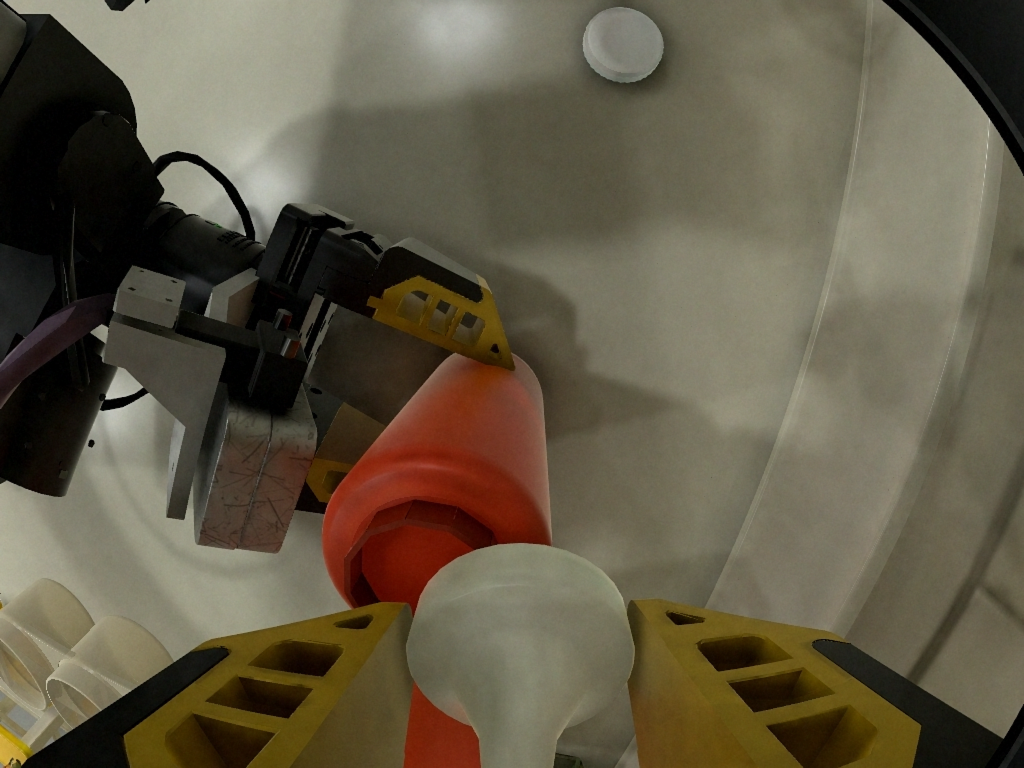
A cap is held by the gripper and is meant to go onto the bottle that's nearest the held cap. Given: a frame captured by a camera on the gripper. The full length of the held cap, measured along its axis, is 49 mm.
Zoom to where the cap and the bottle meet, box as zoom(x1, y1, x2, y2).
zoom(270, 228, 810, 768)
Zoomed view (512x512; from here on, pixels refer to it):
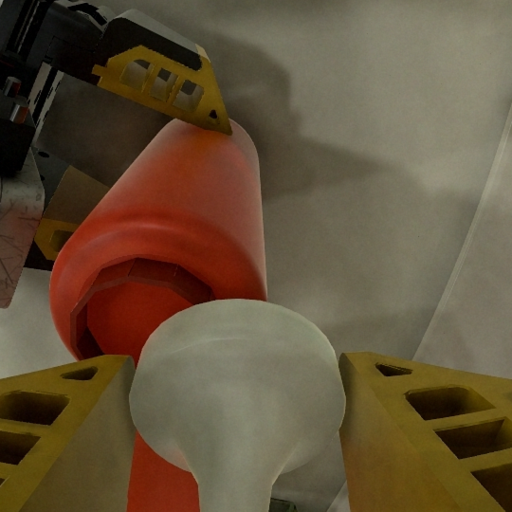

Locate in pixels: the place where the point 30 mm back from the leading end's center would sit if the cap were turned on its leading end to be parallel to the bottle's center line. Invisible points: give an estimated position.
(234, 493)

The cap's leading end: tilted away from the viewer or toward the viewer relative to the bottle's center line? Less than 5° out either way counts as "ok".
ok

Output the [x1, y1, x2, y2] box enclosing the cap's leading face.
[139, 294, 337, 441]

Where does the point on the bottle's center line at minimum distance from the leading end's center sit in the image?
(137, 366)

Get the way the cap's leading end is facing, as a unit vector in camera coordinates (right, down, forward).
[0.03, -0.26, 0.97]

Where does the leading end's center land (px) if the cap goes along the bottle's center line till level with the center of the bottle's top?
(238, 356)

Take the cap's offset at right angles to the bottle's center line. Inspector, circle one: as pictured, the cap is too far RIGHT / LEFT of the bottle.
Right

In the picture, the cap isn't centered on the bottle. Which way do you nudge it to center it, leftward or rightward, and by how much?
Leftward, 20 mm

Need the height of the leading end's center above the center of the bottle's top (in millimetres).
7 mm

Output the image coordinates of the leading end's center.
(238, 377)

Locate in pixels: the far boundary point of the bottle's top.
(138, 401)

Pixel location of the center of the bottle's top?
(144, 345)

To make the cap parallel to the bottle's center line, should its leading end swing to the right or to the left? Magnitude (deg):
right, 0.4°

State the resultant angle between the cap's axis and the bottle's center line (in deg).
1.3°

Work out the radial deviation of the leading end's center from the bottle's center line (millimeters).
20 mm
